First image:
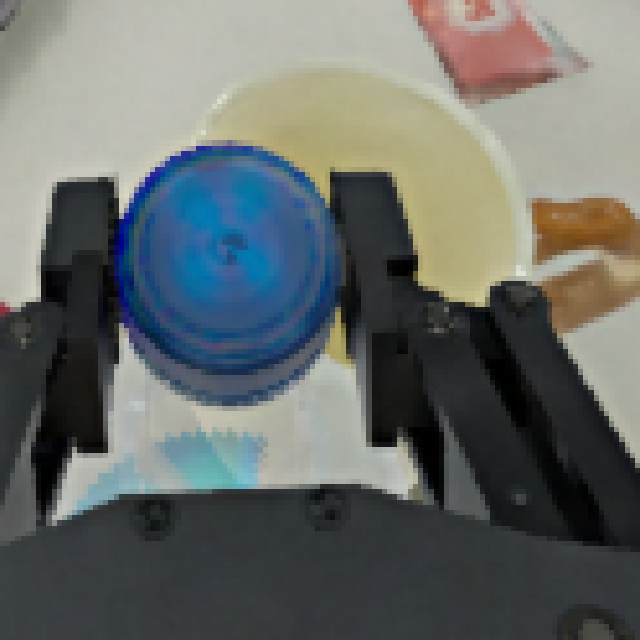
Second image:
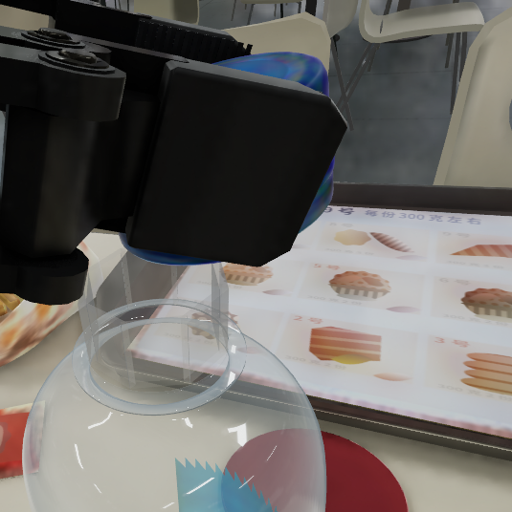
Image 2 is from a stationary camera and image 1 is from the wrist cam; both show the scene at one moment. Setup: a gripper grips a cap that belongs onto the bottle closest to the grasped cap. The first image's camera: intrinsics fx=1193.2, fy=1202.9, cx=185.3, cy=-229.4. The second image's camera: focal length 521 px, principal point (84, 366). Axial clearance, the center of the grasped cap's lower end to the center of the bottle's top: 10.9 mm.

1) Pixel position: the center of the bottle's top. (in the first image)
(226, 405)
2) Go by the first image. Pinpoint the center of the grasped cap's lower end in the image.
(227, 290)
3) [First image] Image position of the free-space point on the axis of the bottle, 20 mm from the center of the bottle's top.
(231, 340)
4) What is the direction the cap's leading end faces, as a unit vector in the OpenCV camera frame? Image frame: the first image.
[0.02, 0.67, 0.75]
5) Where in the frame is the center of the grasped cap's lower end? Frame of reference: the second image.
(219, 210)
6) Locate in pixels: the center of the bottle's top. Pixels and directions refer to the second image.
(150, 280)
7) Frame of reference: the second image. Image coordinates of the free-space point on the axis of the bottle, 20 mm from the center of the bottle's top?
(139, 162)
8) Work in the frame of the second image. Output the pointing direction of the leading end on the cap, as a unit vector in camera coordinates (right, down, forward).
[0.31, 0.74, 0.60]
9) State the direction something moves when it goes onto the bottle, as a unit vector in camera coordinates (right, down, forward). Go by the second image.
[0.16, 0.74, 0.65]
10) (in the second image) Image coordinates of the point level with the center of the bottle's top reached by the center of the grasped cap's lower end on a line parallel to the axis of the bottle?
(219, 271)
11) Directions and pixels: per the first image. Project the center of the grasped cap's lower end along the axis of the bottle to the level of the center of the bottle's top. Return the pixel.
(225, 326)
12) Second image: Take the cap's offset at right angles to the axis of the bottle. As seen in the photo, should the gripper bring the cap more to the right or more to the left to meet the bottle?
It should bring it more to the left.
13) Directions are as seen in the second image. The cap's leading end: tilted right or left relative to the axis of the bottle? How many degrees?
Right, 9°
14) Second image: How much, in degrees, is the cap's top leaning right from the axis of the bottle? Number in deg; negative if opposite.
-9
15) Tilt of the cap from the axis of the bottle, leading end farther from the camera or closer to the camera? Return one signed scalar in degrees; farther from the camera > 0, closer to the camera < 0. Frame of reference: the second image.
-1
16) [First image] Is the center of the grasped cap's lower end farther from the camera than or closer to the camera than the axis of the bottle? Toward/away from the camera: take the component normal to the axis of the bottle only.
Farther
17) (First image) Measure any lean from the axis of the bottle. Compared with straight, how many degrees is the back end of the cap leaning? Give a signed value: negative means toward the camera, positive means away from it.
-9°
